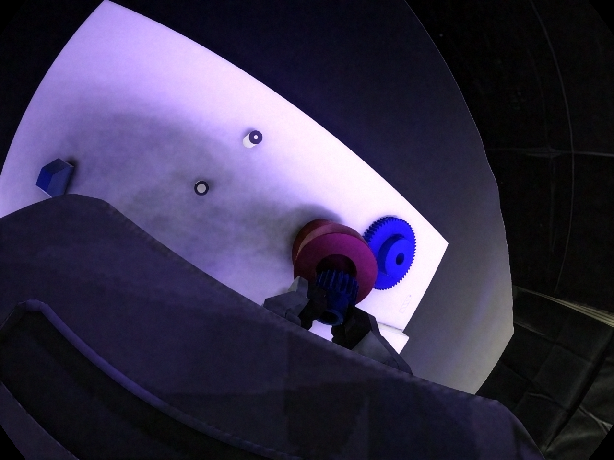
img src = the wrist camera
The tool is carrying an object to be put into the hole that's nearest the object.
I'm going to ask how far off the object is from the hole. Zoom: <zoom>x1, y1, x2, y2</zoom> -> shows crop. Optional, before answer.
<zoom>260, 230, 380, 350</zoom>
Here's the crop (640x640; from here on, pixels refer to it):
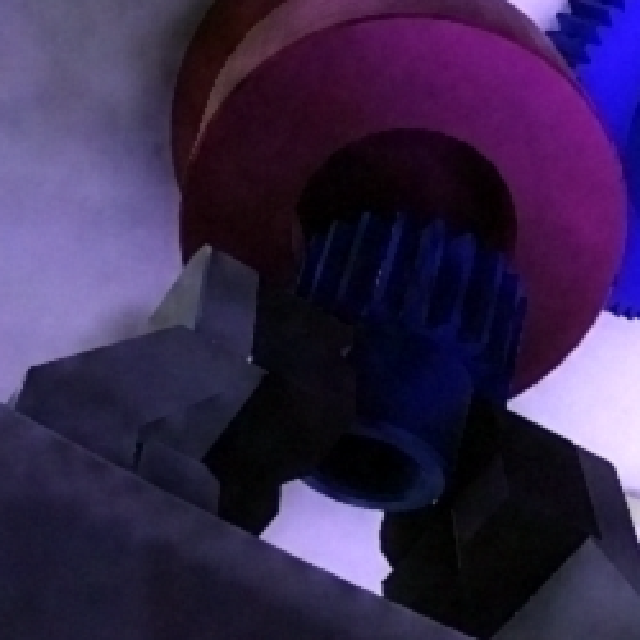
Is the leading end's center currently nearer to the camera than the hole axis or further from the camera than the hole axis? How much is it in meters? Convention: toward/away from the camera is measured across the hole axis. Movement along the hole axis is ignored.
0.000 m
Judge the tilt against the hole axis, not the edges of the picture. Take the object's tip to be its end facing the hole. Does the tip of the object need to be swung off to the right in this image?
No.
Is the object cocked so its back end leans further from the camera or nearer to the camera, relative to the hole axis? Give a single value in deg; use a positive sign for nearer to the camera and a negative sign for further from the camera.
-25.7
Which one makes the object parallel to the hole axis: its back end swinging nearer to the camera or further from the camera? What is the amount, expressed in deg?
Nearer, 25.7°
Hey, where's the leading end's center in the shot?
(413, 289)
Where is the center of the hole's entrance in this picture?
(405, 235)
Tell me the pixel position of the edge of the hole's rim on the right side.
(517, 218)
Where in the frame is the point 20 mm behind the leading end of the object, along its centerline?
(363, 463)
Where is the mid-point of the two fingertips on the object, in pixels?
(365, 404)
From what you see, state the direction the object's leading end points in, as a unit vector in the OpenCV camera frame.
[0.29, -0.63, 0.72]
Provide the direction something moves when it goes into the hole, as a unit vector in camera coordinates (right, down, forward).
[0.06, -0.21, 0.97]
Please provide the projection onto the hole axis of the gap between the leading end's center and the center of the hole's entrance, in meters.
0.013 m
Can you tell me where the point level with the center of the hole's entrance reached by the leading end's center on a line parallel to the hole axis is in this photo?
(406, 236)
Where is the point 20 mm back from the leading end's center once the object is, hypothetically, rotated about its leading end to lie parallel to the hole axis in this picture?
(426, 389)
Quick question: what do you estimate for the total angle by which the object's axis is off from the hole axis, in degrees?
31.1°
